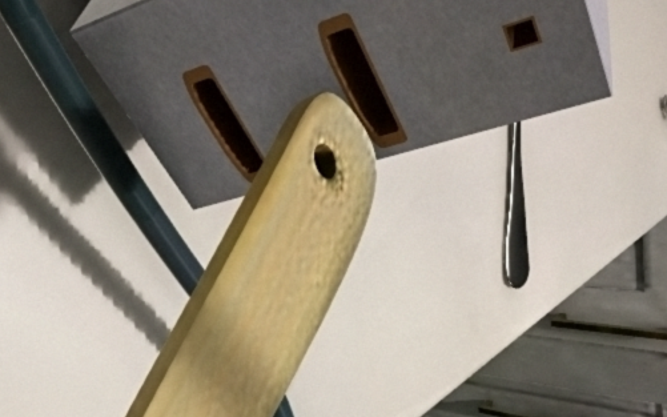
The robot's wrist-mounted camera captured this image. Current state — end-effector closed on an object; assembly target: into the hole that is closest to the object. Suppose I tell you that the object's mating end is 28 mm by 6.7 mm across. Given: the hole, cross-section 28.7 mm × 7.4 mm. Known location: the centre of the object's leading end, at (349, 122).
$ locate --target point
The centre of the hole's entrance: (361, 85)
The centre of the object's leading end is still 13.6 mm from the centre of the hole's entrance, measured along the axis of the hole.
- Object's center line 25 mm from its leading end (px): (311, 199)
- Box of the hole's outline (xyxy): [326, 28, 398, 136]
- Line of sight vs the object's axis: 43 degrees
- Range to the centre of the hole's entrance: 20.7 cm
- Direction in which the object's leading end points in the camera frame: [0.37, -0.75, 0.55]
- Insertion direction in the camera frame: [0.23, -0.73, 0.64]
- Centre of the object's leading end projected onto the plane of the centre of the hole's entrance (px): (358, 86)
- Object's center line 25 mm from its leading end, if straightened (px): (329, 196)
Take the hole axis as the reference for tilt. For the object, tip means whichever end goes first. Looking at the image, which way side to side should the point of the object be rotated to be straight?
Left
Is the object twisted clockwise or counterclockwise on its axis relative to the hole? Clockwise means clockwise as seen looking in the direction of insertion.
Counterclockwise
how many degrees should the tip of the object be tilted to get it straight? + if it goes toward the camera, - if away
-5°
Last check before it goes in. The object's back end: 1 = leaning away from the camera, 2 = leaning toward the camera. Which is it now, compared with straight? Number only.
1
